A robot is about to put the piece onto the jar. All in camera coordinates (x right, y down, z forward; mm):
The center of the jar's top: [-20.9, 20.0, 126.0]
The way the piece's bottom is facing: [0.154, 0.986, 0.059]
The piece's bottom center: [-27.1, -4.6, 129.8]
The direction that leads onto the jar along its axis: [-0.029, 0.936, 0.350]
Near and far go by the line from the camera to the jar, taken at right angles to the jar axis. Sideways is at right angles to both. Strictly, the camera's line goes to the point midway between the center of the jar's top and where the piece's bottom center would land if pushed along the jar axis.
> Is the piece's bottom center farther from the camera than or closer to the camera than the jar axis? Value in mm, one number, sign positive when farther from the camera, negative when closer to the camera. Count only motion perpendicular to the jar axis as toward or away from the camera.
13

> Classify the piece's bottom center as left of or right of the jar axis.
Left

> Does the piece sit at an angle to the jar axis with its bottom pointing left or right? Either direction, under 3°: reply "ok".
Right

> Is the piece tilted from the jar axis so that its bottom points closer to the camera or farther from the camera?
Closer
